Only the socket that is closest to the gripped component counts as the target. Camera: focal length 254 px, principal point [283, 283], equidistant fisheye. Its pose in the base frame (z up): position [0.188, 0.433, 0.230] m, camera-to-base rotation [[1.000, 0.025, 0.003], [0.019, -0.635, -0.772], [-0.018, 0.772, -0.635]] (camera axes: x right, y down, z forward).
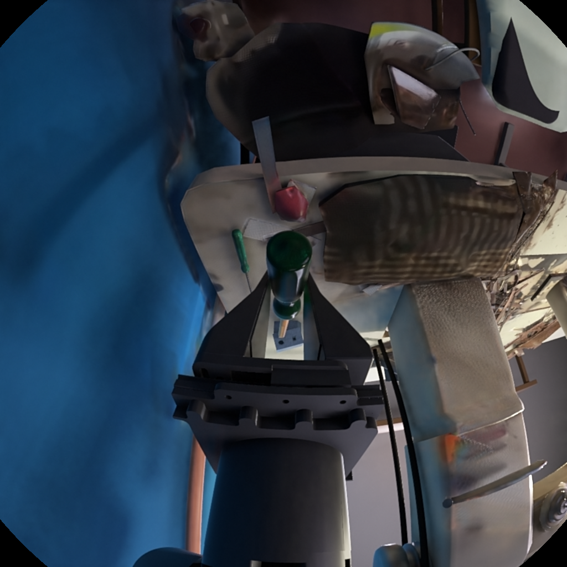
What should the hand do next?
Swing the gripped component's rear end 4 deg down in the image, pivoting on its leading end. Move the gripped component 5.5 mm down in the image. Then guide it straight in.
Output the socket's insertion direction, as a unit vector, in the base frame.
[0.00, -0.94, -0.34]
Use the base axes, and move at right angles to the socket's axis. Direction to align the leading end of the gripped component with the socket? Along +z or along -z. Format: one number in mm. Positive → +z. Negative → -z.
5.2
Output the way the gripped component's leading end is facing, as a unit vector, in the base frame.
[-0.01, -0.96, -0.26]
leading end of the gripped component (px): [281, 337]
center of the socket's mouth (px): [281, 341]
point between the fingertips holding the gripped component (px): [289, 277]
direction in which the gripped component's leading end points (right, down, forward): [-0.02, 0.41, 0.91]
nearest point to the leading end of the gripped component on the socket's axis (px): [281, 341]
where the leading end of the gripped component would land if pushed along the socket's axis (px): [281, 337]
